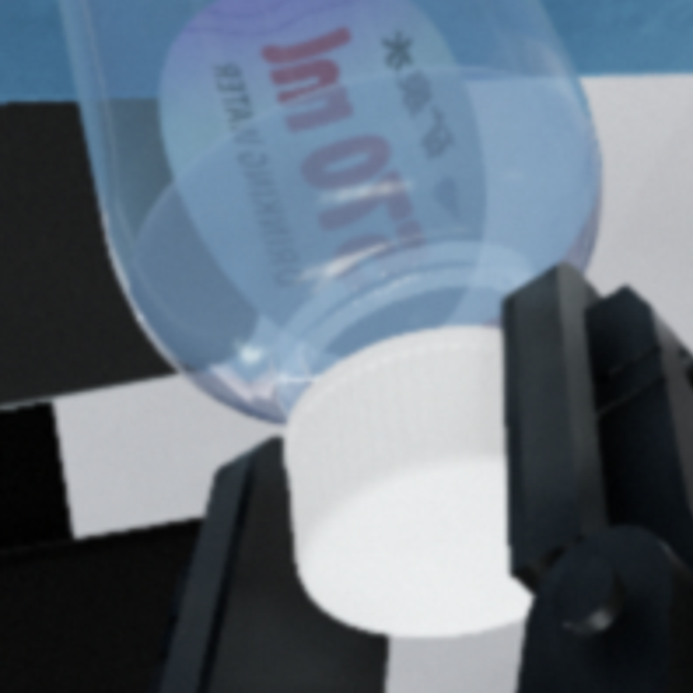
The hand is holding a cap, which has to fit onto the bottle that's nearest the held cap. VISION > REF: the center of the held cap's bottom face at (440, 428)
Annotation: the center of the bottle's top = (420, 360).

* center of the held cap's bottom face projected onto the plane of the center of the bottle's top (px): (413, 353)
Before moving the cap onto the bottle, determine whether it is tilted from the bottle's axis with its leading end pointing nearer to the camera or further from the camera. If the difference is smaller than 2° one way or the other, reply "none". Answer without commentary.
further
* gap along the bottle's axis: 9.3 mm
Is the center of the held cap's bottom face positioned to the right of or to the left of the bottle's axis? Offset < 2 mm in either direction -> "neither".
neither
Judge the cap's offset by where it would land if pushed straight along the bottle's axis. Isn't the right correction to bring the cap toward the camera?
No
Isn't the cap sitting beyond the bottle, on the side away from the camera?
No
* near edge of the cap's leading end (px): (409, 331)
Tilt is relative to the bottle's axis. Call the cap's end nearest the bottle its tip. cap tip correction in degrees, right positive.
-8
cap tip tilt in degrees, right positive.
8
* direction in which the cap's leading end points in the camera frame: [-0.16, -0.65, 0.75]
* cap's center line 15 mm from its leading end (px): (461, 557)
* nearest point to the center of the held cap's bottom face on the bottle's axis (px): (447, 434)
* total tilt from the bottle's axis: 13°
